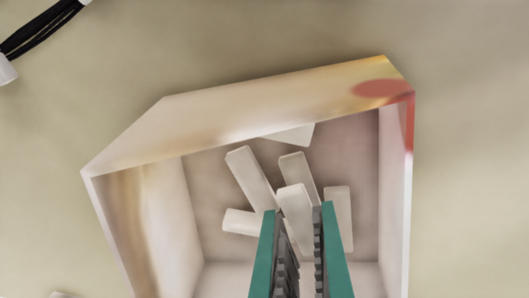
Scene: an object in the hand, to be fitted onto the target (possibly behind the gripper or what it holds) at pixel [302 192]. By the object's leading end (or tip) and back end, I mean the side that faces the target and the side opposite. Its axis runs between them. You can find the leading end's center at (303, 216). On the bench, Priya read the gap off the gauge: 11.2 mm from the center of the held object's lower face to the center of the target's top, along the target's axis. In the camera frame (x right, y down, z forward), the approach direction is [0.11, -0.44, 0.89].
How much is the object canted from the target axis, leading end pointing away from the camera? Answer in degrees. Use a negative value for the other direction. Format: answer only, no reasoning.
-5.0

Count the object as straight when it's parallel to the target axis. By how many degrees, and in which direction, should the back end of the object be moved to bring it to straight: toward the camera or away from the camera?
5.0°, toward the camera

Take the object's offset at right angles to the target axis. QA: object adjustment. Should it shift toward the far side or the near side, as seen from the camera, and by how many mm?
Near side, 3.7 mm
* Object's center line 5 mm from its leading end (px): (303, 225)
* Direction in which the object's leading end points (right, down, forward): [0.09, -0.52, 0.85]
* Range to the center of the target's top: 15.1 cm
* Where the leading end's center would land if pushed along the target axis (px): (303, 200)
